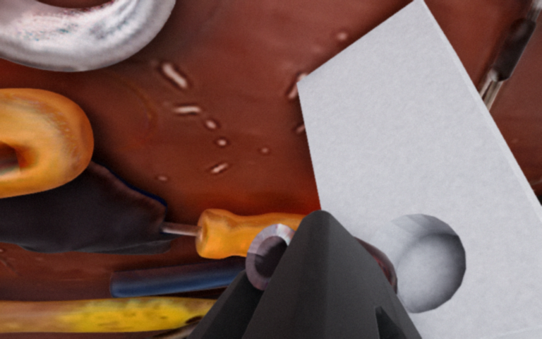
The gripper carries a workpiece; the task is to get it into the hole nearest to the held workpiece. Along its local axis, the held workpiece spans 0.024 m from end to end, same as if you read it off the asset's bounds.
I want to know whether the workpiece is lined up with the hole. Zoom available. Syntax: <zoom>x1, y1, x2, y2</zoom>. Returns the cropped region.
<zoom>180, 39, 480, 339</zoom>
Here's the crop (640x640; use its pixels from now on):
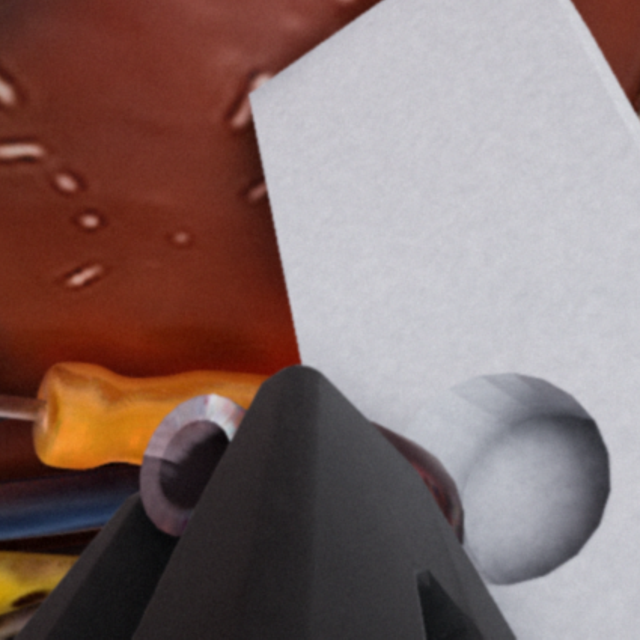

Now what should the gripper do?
Move the workpiece 8 mm toward the top of the picture and 6 mm toward the viewer. Then slide it straight in.
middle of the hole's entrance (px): x=492, y=475
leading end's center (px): x=380, y=529
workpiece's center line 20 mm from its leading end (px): x=239, y=476
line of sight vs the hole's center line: 25.9°
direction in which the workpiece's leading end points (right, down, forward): [0.64, 0.38, 0.66]
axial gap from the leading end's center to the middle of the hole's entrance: 4 mm
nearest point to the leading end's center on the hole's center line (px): x=469, y=464
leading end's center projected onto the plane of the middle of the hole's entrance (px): x=404, y=537
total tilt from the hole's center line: 1.5°
